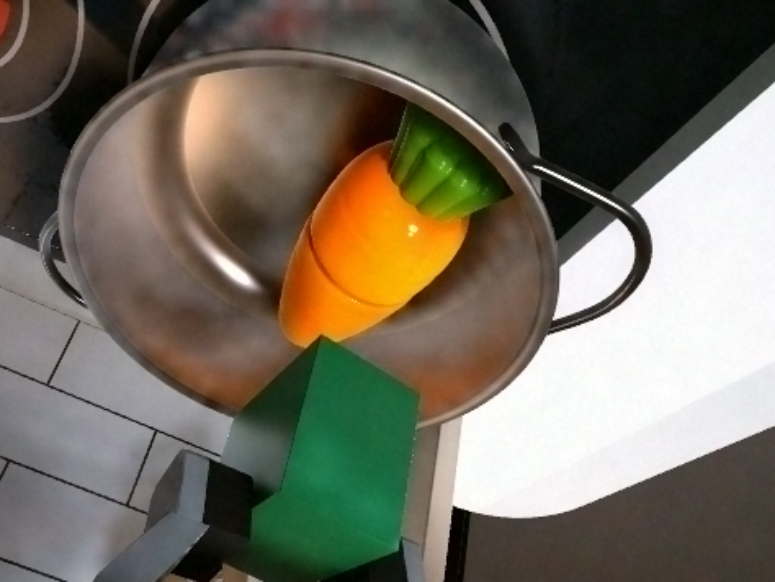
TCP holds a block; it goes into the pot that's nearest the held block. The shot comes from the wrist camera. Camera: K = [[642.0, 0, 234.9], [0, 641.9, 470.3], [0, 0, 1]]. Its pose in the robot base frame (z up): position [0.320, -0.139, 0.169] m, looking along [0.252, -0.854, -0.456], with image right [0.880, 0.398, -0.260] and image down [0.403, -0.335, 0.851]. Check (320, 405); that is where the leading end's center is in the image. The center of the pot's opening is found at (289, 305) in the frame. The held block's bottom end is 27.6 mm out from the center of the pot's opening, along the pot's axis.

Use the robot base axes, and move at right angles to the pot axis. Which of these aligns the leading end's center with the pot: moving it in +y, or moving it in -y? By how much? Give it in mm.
5.5 mm -y
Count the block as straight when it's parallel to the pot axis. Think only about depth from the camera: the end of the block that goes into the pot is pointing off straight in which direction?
Away from the camera
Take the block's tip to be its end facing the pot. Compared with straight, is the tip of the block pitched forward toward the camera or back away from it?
The tip is pitched back away from the camera.
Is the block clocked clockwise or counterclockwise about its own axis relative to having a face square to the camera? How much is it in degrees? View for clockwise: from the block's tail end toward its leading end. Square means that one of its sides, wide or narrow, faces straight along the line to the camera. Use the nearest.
26° clockwise
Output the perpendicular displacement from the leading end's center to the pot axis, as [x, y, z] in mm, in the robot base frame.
[-12.3, -5.5, 0.0]
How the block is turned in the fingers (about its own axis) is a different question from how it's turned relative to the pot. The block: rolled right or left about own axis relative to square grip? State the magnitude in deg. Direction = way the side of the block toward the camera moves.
1° right
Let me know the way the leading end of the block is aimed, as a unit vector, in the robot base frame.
[0.02, -0.05, -1.00]
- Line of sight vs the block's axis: 52°
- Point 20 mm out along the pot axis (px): (270, 367)
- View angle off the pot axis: 48°
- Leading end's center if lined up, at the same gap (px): (263, 393)
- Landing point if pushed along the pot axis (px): (342, 316)
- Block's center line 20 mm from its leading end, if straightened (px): (301, 480)
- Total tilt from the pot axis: 3°
